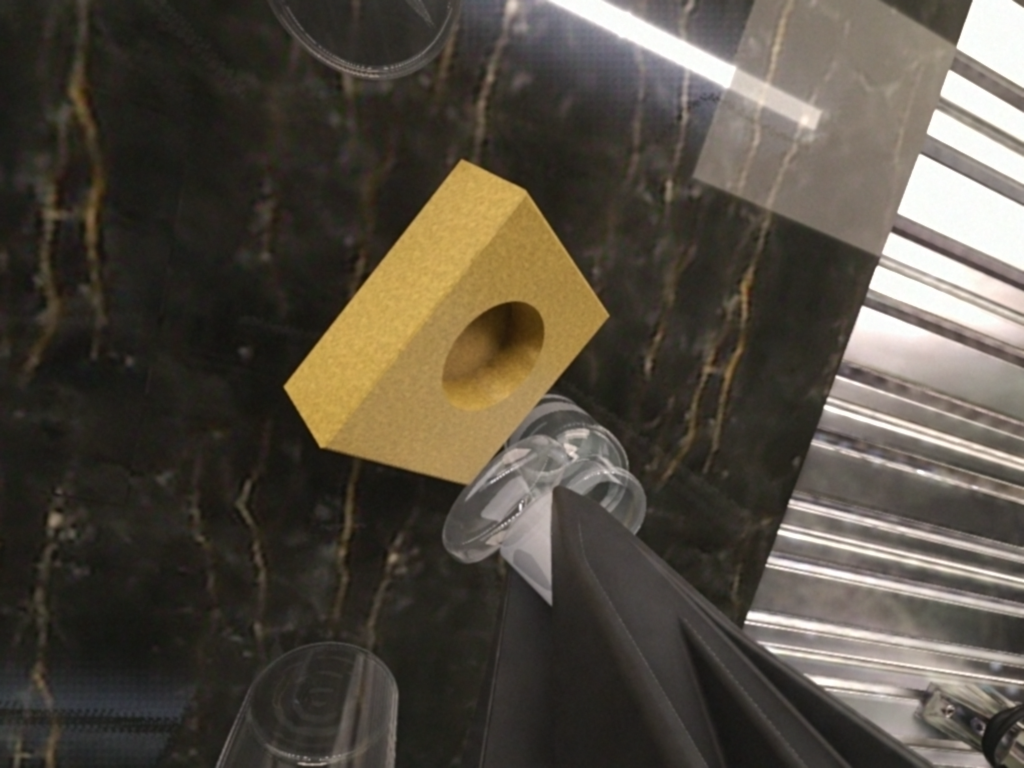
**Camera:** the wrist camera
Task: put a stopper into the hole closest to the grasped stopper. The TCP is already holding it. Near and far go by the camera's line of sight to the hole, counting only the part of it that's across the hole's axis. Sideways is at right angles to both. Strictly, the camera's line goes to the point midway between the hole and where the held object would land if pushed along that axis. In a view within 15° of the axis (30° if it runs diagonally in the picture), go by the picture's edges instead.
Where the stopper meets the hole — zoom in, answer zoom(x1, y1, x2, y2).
zoom(150, 210, 620, 680)
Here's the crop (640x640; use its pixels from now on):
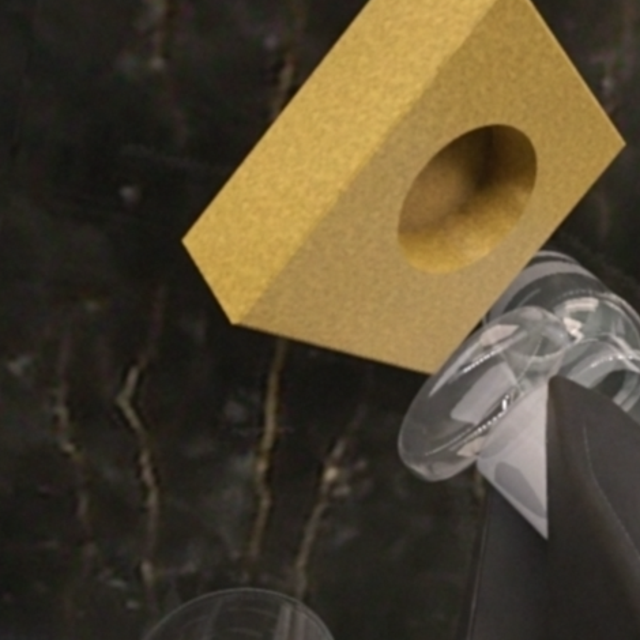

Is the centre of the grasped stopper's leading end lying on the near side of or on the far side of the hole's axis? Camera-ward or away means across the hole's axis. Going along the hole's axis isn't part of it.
Near side

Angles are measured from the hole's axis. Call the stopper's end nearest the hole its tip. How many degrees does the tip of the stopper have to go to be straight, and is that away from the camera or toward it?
5.9°, away from the camera

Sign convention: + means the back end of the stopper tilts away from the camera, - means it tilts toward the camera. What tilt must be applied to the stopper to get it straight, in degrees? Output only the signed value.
-5.9
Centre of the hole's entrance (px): [471, 202]
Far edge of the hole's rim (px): [502, 240]
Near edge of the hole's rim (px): [433, 155]
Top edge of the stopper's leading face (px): [545, 306]
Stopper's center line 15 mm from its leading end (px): [533, 440]
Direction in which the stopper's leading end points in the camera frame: [-0.67, -0.56, 0.48]
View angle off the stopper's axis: 69.2 deg
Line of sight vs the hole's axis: 51.9 deg
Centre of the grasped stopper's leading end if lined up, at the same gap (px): [581, 297]
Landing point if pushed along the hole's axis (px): [376, 268]
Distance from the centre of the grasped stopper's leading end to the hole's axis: 0.027 m
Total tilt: 6.3 deg
